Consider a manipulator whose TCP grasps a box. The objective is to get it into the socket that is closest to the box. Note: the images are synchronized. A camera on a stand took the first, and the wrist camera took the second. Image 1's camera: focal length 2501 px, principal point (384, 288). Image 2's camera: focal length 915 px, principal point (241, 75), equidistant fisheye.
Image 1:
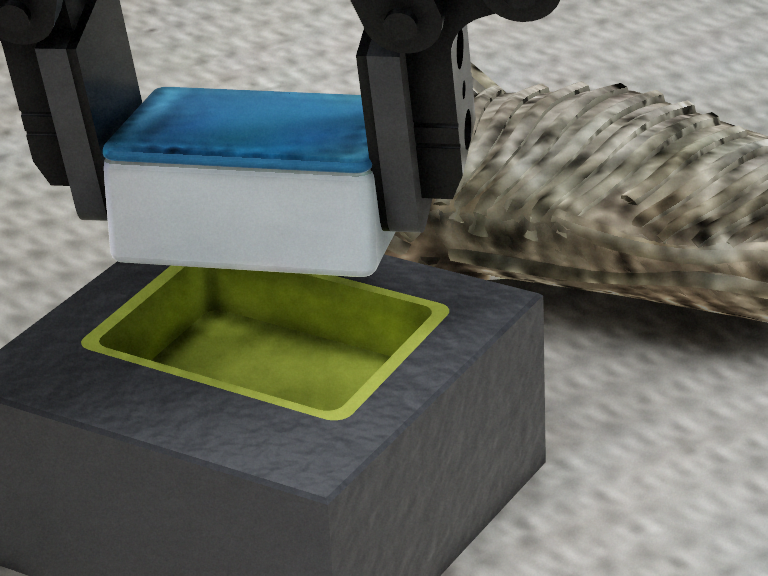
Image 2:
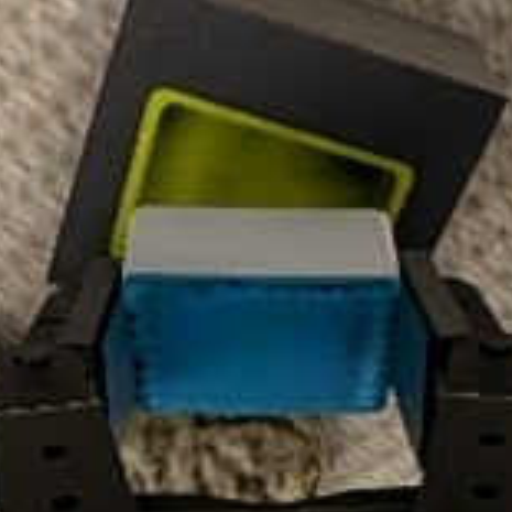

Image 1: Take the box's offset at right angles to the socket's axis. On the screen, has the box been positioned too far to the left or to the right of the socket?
It has been positioned too far to the right.

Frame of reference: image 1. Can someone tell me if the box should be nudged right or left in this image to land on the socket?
It should be nudged left.

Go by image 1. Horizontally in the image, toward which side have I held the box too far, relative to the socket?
The right.

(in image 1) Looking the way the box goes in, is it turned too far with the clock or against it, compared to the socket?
Against it

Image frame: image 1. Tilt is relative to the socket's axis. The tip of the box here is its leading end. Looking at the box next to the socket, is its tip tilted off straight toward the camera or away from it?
Its tip is tilted off toward the camera.

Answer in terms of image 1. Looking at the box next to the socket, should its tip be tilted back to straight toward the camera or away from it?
Its tip should be tilted back away from the camera.

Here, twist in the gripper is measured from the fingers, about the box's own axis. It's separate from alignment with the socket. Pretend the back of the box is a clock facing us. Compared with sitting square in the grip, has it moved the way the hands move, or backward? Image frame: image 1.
It has moved the way the hands move, 2°.

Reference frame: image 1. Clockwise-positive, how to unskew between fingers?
-2°

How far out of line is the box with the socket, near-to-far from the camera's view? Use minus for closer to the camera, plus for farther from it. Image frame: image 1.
+3.4 mm

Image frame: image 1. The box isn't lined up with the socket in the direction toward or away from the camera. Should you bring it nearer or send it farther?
Nearer
